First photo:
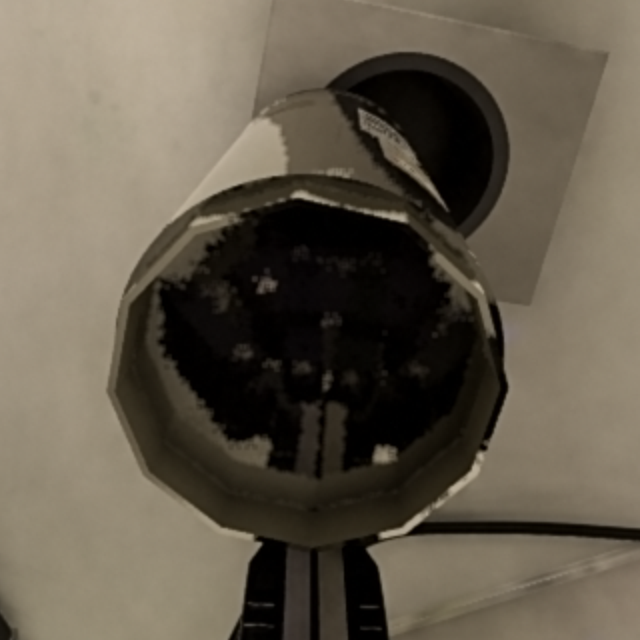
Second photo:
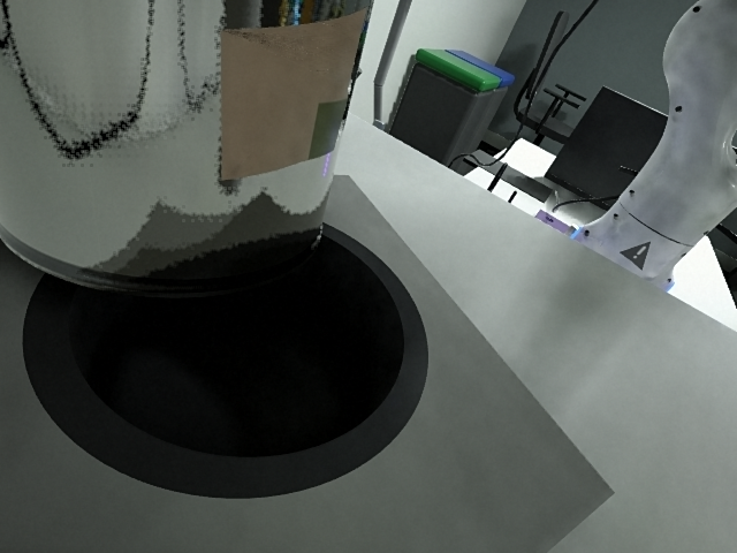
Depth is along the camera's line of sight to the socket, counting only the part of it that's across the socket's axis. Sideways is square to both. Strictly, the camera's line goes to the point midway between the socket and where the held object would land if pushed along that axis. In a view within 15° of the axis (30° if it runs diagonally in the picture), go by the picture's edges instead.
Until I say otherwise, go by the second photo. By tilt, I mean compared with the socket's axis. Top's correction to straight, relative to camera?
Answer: 5.4° toward the camera.
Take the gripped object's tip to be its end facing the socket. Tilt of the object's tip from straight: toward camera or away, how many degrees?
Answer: Toward, 5.4°
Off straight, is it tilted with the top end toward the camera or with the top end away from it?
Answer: Top away
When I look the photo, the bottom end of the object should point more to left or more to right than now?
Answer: left
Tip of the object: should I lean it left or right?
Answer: Left.
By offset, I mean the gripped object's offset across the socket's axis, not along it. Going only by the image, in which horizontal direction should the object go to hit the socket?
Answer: Rightward
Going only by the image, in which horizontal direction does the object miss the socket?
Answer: Leftward
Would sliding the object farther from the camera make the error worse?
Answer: Yes
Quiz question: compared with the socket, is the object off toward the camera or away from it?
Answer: Away from it
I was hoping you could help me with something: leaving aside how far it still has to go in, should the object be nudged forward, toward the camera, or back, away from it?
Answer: forward
